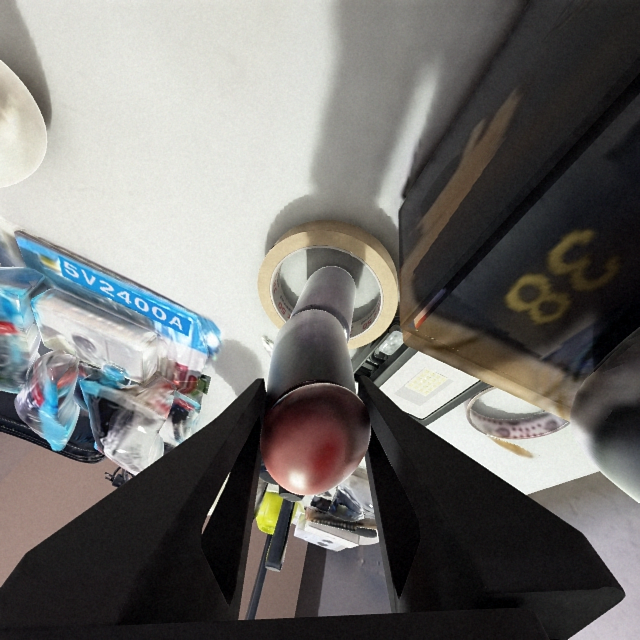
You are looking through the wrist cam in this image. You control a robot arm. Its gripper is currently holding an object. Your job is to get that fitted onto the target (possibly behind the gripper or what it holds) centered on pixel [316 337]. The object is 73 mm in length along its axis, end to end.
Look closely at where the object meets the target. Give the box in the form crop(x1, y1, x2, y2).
crop(40, 200, 410, 570)
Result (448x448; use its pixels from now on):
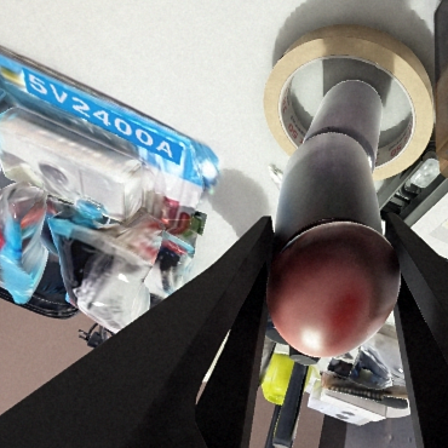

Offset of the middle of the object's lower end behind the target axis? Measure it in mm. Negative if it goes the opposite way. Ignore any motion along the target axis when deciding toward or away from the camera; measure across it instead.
-5.1

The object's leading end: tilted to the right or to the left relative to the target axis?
Left

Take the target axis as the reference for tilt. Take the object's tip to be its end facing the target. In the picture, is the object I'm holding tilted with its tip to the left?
Yes

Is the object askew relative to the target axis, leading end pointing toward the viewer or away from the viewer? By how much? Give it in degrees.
19 degrees away

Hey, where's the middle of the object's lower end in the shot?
[325, 182]

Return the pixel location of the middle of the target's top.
[334, 166]

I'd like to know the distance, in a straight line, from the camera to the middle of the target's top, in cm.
17.0 cm

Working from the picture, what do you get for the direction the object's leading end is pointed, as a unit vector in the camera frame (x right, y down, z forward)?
[-0.05, -0.37, 0.93]

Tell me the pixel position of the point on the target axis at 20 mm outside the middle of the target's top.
[325, 195]

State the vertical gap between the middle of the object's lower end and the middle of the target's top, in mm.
17.4

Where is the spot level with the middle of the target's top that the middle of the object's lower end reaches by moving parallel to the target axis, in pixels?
[333, 158]

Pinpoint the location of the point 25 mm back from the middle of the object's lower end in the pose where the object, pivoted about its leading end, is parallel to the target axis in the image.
[312, 226]
